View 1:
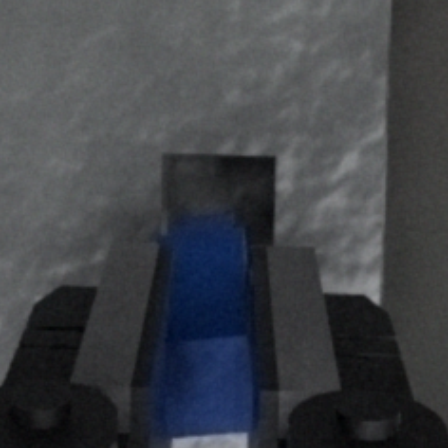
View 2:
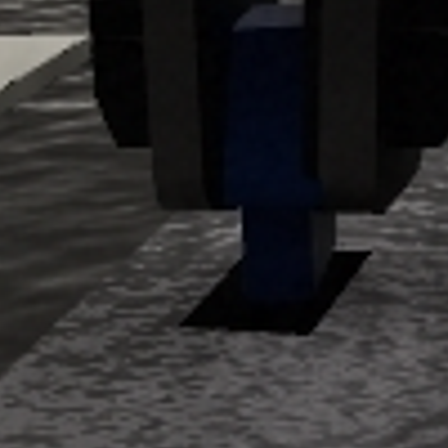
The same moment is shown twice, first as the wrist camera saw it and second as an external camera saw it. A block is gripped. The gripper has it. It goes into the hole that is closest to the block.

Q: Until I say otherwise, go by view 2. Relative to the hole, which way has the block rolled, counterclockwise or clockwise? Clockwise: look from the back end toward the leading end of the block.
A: Counterclockwise

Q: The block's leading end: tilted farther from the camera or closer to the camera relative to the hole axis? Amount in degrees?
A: 0.4° farther

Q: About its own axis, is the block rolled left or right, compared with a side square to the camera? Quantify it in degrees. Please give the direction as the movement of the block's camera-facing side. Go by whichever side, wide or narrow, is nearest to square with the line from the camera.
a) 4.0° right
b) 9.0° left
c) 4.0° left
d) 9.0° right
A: b

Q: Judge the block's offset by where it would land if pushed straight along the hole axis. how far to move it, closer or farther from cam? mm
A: closer, 3.4 mm

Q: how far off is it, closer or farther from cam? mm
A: farther, 3.4 mm

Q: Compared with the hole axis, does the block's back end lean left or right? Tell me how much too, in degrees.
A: 1.0° left

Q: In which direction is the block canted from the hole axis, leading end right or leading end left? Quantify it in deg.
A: 1.0° right

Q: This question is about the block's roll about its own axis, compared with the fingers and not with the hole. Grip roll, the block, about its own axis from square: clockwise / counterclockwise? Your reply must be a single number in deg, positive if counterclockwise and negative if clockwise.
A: 7.0
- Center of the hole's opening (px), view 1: [217, 259]
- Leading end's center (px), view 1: [212, 292]
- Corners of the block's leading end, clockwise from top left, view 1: [175, 217], [232, 211], [249, 367], [192, 372]
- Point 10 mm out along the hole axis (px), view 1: [214, 292]
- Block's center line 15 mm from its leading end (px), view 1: [209, 344]
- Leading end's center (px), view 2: [292, 270]
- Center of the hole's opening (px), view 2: [278, 288]
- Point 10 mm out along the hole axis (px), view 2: [277, 190]
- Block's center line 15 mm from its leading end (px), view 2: [289, 124]
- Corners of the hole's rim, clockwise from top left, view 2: [251, 246], [373, 251], [309, 336], [176, 327]
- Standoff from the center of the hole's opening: 0.6 mm
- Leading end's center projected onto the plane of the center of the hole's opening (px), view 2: [292, 276]
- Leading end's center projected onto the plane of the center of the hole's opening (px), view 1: [212, 290]

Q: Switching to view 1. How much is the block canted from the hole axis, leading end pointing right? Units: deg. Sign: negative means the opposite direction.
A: -0.8
